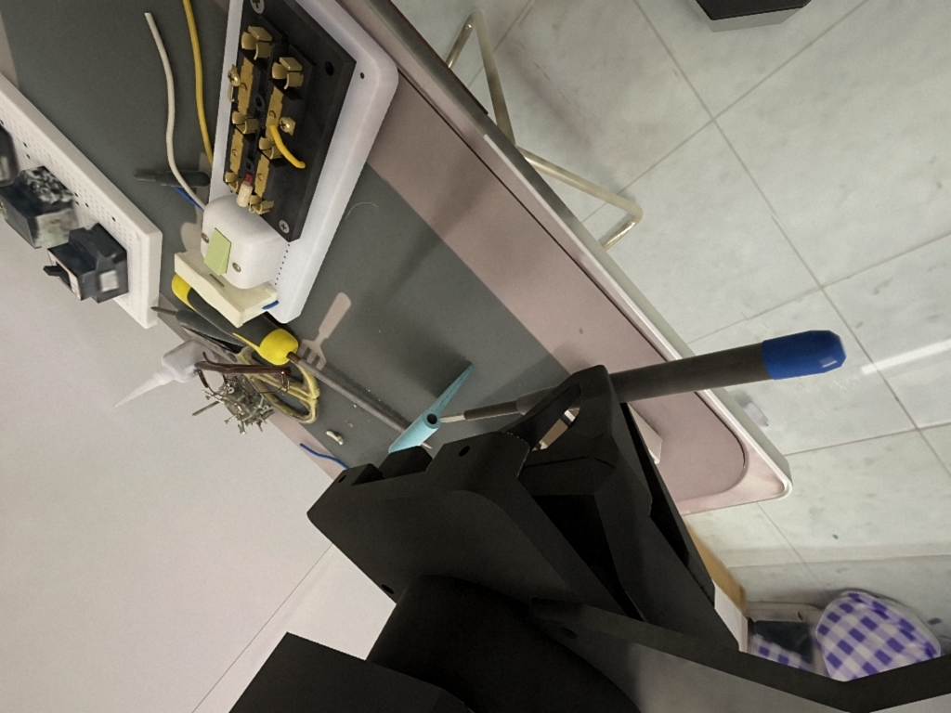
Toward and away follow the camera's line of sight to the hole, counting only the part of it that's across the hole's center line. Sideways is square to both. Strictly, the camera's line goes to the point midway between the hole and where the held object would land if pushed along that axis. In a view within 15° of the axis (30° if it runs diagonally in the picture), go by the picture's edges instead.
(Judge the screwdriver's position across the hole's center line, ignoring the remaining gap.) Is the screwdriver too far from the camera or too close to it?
Too far from the camera, by 1.2 mm.
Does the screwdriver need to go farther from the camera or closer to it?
Closer to the camera, by 1.2 mm.
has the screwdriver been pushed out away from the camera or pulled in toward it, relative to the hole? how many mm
pushed out away from the camera, 1.2 mm
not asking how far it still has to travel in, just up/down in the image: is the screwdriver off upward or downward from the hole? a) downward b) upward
a
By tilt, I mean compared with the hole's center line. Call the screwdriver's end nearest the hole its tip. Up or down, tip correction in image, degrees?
Down 17°
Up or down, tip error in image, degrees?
Up 17°
